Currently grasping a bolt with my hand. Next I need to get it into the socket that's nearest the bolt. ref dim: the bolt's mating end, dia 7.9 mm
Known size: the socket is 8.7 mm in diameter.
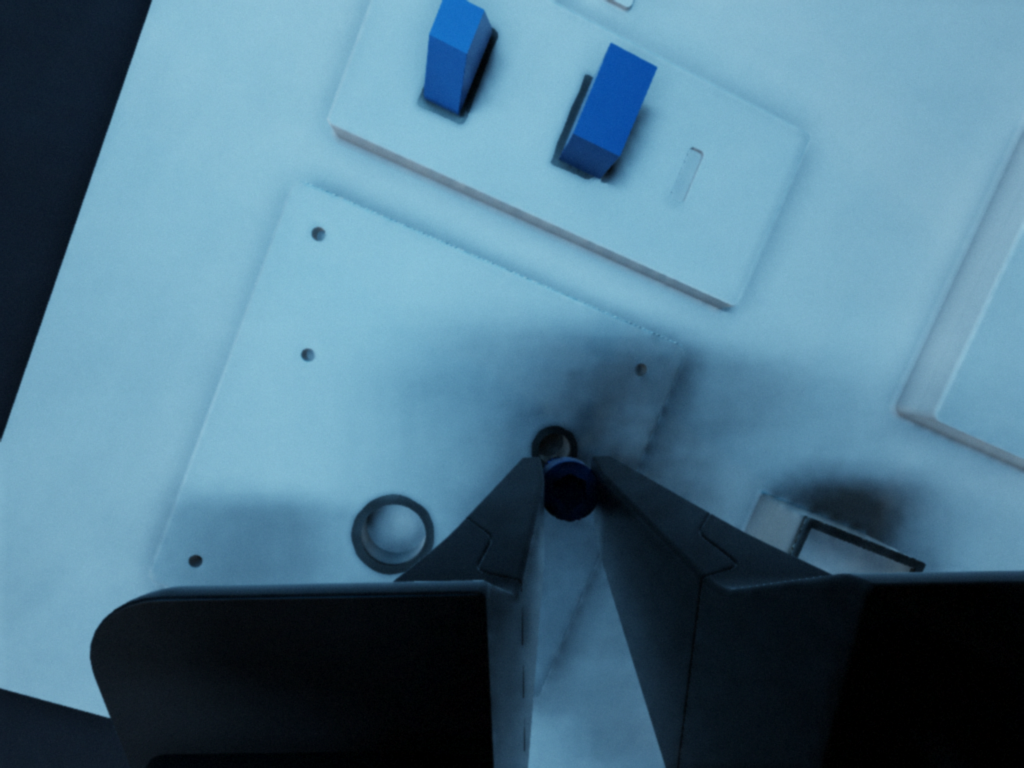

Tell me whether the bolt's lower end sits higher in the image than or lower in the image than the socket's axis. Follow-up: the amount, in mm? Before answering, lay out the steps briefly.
Leading end at (558, 471), socket at (554, 449)
Gap along the axis ≈ 5.3 mm
Pushed straight in, it lands at (554, 465)
Its miss has a component of 16.7 px toward the bottom of the picture
Scale that way ≈ 3.59 px/mm
Offset = 16.7 / 3.59 = 4.7 mm
Final answer: 4.7 mm lower
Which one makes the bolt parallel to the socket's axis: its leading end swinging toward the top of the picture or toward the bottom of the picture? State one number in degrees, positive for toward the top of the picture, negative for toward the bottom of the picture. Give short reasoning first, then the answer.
Leading end at (558, 471)
20 mm back along its center line: (566, 484)
If it were straight, that would be at (575, 497)
The difference has a component of 12.3 px toward the top of the picture
At about 4.4 px/mm, that's 12.3 / 4.4 = 2.8 mm
Its back end leans asin(2.8 / 20) = 8° that way, so its leading end points toward the bottom of the picture
Final answer: +8
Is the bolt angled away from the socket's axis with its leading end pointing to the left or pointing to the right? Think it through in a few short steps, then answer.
Leading end at (558, 471)
20 mm back along its center line: (566, 484)
If it were straight, that would be at (575, 497)
The difference has a component of 9.4 px to the left
At about 4.46 px/mm, that's 9.4 / 4.46 = 2.1 mm
Its back end leans asin(2.1 / 20) = 6° that way, so its leading end points to the right
Final answer: Right
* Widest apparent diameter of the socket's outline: 32 px
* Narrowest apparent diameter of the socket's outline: 31 px
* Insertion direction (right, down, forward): [-0.10, -0.10, 0.99]
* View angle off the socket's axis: 17°
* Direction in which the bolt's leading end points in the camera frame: [0.01, 0.04, 1.00]
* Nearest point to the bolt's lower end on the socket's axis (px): (558, 454)
